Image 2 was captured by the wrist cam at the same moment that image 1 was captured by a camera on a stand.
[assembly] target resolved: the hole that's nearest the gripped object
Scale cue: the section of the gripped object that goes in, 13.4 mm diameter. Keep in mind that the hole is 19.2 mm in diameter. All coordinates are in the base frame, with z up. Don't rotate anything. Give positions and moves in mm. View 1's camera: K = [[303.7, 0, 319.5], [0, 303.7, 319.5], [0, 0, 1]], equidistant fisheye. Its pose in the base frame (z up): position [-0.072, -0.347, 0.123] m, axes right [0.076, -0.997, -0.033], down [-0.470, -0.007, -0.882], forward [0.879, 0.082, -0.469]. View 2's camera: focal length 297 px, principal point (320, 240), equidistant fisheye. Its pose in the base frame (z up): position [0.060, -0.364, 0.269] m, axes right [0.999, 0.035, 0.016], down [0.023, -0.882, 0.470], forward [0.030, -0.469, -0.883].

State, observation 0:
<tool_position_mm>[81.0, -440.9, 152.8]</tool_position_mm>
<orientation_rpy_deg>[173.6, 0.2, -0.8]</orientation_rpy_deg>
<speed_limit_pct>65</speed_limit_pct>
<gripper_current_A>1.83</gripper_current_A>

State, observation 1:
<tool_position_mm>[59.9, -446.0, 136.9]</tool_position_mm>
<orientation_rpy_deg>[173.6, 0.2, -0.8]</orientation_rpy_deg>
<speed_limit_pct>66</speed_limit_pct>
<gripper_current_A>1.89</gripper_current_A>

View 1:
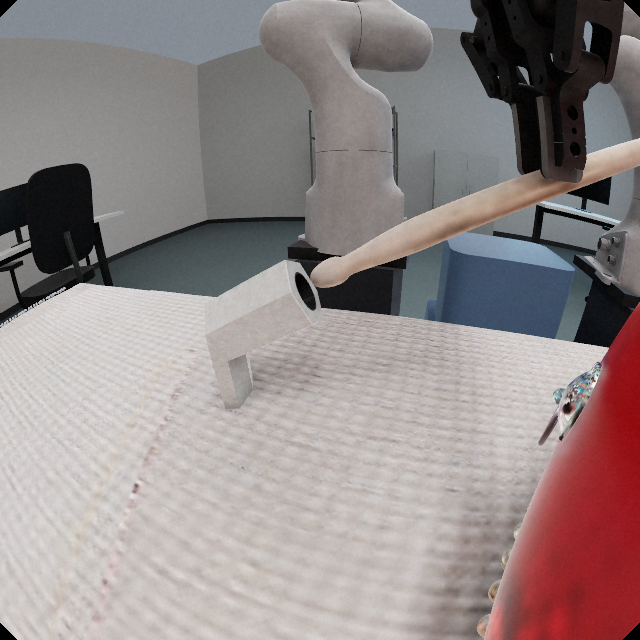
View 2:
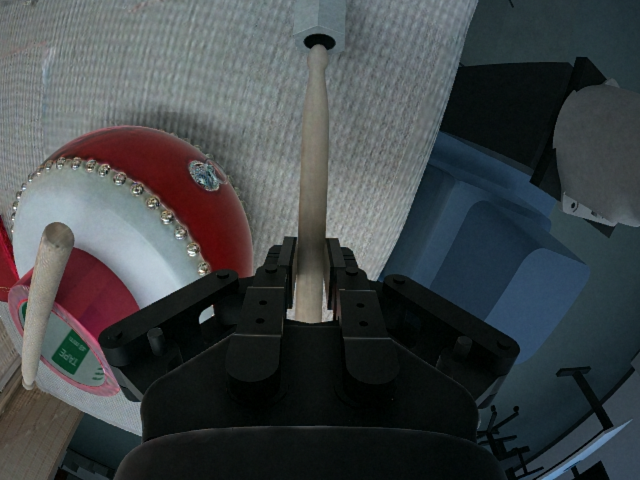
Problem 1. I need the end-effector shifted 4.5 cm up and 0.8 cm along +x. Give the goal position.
[67.9, -446.0, 181.9]

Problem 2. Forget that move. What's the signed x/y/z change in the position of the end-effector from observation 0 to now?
[-21.1, -5.1, -15.9]

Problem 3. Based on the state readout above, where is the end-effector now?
[59.9, -446.0, 136.9]
